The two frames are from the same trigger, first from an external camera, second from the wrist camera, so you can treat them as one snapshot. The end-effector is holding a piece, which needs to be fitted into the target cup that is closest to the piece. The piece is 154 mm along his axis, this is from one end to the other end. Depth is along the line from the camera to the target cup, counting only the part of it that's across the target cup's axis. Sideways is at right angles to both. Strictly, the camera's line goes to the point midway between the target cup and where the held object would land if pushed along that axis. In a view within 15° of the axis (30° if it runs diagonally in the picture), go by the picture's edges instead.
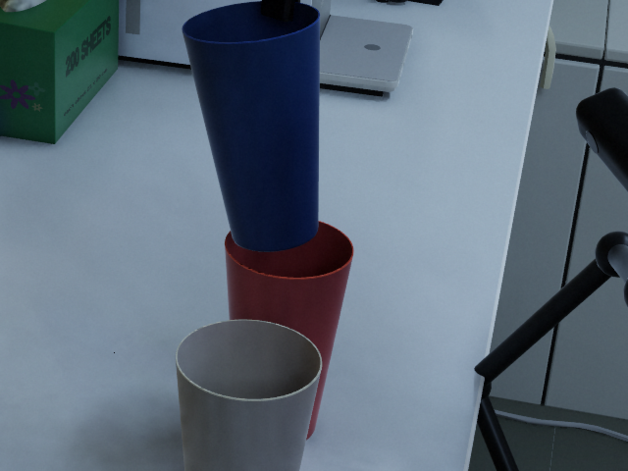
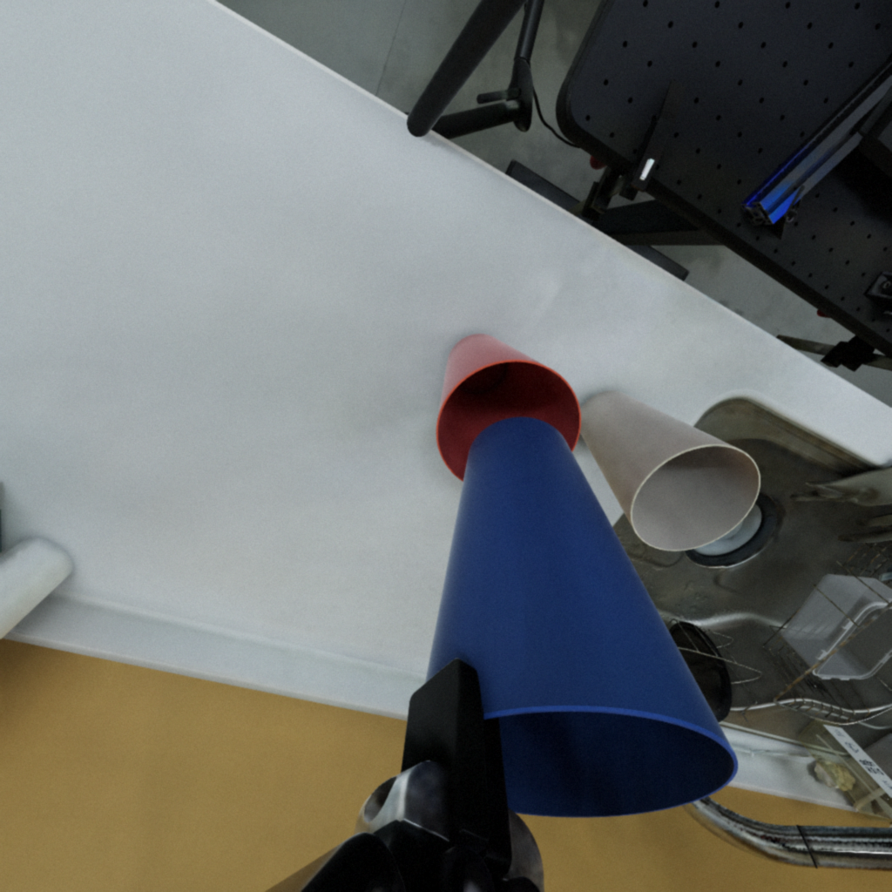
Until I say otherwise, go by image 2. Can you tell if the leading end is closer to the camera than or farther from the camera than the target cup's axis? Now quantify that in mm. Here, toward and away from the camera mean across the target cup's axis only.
farther, 12.1 mm

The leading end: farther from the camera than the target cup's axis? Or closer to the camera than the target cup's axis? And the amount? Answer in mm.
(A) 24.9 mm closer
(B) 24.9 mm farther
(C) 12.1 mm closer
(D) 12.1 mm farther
D

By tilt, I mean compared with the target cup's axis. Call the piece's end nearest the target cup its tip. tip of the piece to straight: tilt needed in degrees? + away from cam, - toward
+5°

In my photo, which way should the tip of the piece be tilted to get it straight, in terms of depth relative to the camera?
Away from the camera

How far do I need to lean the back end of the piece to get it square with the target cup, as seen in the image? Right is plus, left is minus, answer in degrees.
9°

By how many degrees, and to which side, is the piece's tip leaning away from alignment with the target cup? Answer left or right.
9 degrees, right
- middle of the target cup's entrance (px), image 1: (289,246)
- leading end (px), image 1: (275,234)
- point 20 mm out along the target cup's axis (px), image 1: (291,221)
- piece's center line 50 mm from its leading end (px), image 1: (267,168)
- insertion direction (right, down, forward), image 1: [-0.08, 0.88, 0.48]
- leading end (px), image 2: (517,456)
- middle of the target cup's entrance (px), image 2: (508,431)
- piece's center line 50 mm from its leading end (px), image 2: (526,516)
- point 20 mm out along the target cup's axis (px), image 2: (515,446)
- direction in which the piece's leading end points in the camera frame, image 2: [0.06, -0.58, 0.81]
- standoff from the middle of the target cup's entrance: 11.9 mm
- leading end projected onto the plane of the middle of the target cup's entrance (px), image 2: (513,447)
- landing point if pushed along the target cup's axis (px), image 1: (274,249)
